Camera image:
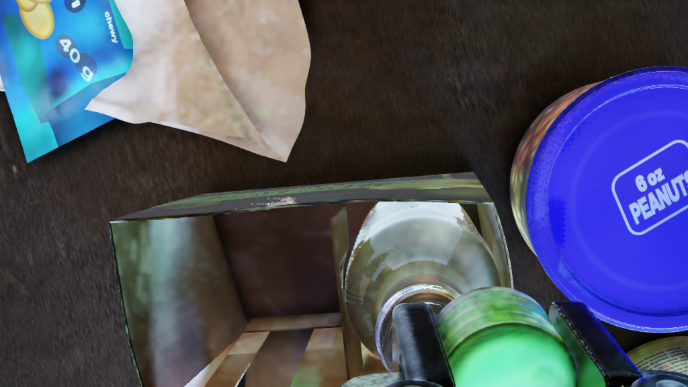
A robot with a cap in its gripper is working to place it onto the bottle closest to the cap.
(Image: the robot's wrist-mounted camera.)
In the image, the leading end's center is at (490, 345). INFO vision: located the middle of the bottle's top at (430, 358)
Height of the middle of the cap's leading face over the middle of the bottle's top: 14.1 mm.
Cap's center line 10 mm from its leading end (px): (500, 368)
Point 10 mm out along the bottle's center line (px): (431, 372)
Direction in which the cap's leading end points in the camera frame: [-0.01, -0.26, 0.97]
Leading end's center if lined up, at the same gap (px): (432, 379)
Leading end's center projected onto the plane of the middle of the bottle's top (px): (483, 327)

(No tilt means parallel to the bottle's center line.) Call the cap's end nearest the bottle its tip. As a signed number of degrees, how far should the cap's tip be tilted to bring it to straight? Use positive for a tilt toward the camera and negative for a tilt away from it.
-10°

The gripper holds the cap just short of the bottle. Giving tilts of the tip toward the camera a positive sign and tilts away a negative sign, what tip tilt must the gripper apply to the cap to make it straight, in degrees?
-10°

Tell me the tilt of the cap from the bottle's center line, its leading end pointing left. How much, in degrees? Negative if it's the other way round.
+2

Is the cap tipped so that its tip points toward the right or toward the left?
Its tip points toward the left.

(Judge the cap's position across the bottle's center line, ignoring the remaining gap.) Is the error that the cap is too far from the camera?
No

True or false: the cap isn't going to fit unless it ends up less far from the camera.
False
